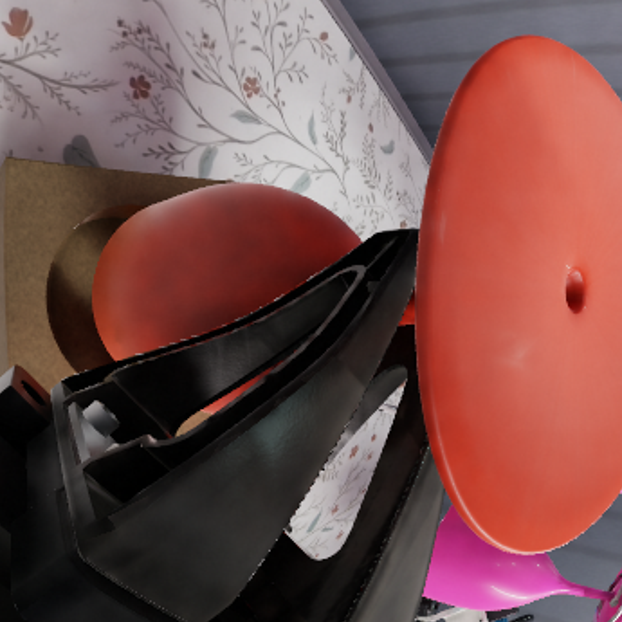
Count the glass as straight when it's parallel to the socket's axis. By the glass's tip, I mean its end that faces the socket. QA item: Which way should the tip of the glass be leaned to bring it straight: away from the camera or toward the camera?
The tip should be leaned 13° toward the camera.
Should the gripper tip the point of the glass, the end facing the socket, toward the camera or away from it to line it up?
Toward the camera
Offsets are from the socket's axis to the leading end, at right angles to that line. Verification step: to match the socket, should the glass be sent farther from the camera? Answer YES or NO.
NO
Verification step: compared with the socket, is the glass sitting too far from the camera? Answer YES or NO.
YES
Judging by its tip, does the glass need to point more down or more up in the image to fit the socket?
down
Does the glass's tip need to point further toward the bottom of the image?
Yes
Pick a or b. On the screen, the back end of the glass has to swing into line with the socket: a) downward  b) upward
b
